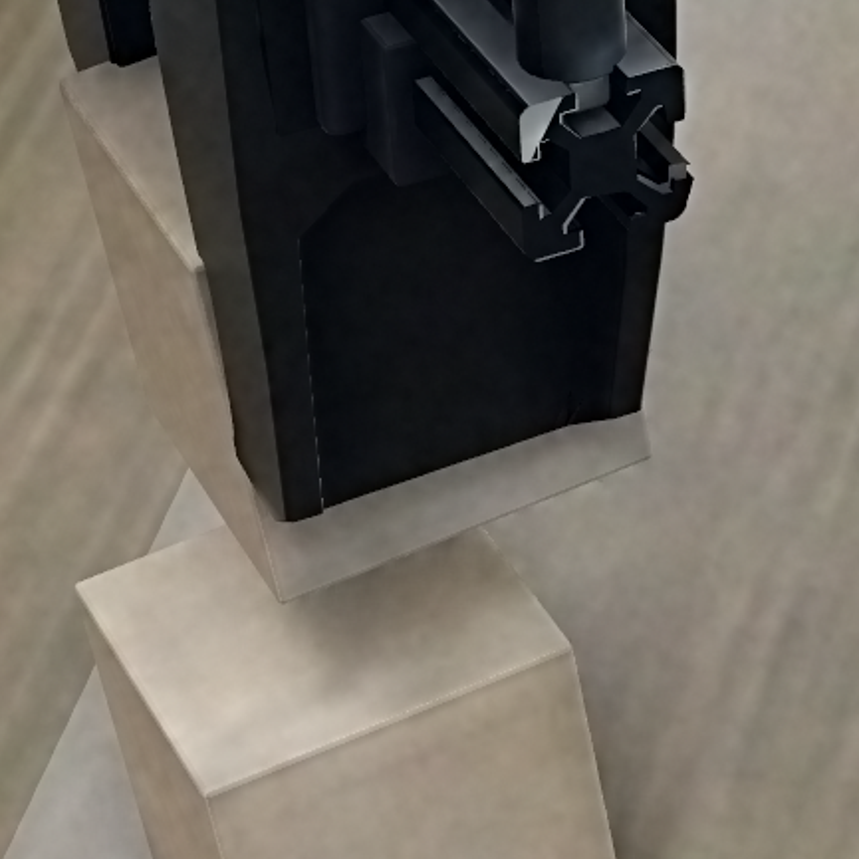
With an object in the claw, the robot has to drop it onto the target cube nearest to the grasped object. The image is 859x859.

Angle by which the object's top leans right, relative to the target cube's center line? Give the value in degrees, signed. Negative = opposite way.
-0.5
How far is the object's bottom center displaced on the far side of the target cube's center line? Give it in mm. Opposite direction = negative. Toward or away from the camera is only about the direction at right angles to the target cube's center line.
4
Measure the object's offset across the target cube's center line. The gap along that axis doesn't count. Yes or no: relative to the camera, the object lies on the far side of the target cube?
Yes
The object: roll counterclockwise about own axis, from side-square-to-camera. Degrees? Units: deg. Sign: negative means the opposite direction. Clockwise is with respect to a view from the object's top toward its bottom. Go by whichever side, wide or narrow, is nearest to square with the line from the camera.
13.7
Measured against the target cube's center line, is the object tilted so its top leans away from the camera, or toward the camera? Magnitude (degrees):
away, 0.4 degrees
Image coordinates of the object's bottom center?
(395, 432)
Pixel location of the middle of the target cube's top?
(316, 612)
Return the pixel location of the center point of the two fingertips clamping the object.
(364, 371)
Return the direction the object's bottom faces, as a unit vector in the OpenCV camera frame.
[0.19, 0.75, 0.63]
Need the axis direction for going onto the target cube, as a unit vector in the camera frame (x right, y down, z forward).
[0.19, 0.75, 0.64]
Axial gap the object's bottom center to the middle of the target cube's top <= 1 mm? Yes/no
no
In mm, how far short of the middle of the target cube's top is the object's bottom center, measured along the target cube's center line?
11 mm
